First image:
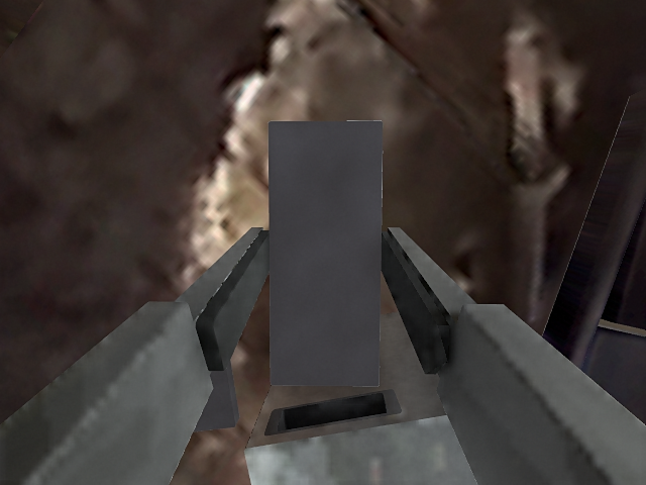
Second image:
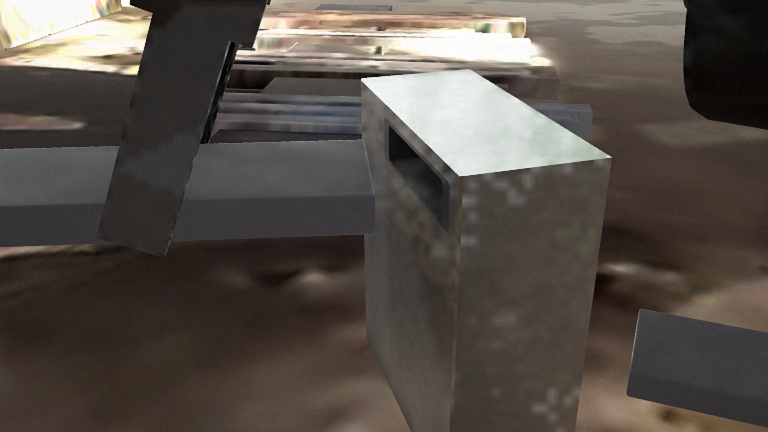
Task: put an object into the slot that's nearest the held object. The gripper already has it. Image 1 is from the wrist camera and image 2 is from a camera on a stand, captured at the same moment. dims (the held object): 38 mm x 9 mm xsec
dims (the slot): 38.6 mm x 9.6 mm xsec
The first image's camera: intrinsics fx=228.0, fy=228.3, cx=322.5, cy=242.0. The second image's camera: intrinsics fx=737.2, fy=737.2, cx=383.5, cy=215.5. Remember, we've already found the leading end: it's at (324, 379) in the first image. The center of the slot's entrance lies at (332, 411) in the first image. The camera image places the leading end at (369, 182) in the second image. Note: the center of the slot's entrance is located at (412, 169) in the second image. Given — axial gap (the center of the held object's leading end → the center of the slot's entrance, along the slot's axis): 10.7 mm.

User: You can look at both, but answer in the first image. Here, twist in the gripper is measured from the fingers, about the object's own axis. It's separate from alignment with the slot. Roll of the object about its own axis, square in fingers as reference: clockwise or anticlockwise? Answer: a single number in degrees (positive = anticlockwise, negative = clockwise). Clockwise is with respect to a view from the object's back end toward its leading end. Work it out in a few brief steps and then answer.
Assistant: Across its leading end, its midline runs from (272, 378) to (377, 379)
Square in the fingers, that would run from (272, 378) to (377, 379)
So it's rolled about 0°
Final answer: 0
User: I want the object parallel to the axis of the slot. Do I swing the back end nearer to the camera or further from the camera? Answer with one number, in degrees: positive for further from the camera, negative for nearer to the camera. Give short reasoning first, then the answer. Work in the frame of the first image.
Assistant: If it were straight, the object would be seen about 58° from end-on
It's seen about 56° from end-on
Its back end leans 58 - 56 = 2° nearer to the camera, so its leading end points further from the camera
Final answer: 2
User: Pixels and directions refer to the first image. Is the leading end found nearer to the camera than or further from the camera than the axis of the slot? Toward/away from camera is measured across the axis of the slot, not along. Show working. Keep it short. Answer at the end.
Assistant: The first image: leading end at (324, 379), slot at (332, 411)
The second image: leading end at (369, 182), slot at (412, 169)
Let g be the gap along the axis, d the offset away from the first image's camera, and s the offset to the right in the first image
s ≈ -0.2 mm
In the first image it looks 9.7 mm out along the axis: 0.79 g + 0.61 d = 9.7
In the second image it looks 1.9 mm across the axis (down is positive): 0.97 d - 0.24 s = 1.9
Solving: g = 10.8 mm, d = 1.9 mm
Final answer: Further
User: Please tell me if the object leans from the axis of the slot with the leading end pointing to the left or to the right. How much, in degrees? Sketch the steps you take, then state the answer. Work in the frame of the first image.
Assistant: Leading end at (324, 379)
50 mm back along its center line: (325, 241)
If it were straight, that would be at (296, 244)
The difference has a component of 28.4 px to the right
At about 2.81 px/mm, that's 28.4 / 2.81 = 10.1 mm
Its back end leans asin(10.1 / 50) = 12° that way, so its leading end points to the left
Final answer: Left, 12°
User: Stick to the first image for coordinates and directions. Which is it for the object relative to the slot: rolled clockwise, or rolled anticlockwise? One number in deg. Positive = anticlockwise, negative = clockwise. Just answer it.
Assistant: 1
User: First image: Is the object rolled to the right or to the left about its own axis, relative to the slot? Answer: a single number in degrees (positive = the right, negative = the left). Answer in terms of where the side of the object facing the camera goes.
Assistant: 1
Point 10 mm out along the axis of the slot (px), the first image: (326, 384)
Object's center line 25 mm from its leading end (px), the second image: (261, 185)
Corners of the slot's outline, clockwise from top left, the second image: (388, 124), (442, 180), (441, 221), (389, 159)
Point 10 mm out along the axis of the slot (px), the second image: (372, 173)
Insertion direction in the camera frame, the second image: [0.96, -0.13, 0.26]
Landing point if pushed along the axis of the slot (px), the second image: (413, 177)
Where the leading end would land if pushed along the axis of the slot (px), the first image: (330, 407)
